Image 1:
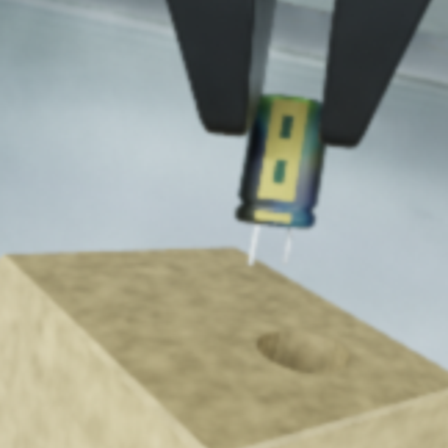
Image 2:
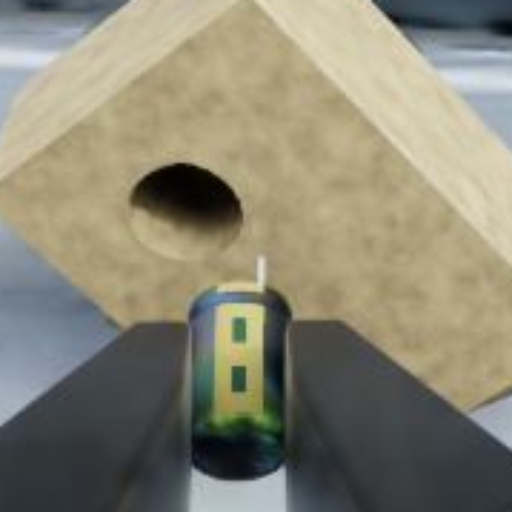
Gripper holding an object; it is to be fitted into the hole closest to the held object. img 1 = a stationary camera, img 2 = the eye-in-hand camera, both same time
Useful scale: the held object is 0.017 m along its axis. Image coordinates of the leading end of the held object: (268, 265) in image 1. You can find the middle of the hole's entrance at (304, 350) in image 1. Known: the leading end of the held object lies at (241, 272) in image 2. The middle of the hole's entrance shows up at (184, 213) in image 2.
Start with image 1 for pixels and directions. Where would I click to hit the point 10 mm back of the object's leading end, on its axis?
(283, 169)

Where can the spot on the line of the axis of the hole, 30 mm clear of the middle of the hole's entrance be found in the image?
(370, 70)

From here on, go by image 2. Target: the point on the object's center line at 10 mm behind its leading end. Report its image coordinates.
(239, 371)

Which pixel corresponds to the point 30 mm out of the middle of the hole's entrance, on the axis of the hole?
(126, 462)

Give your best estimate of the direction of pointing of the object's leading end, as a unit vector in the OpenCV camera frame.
[-0.06, -0.66, 0.75]

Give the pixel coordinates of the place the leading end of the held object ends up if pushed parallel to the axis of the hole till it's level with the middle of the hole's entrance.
(250, 216)

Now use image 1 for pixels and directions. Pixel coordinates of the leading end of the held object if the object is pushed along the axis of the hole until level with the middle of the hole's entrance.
(250, 341)

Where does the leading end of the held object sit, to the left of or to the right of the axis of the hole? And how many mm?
5.7 mm left

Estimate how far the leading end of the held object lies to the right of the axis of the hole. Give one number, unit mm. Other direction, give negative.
-5.7

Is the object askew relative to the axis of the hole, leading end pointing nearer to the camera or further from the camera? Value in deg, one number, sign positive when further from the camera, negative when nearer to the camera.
-12

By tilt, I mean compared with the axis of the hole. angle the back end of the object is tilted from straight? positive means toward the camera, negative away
-12°
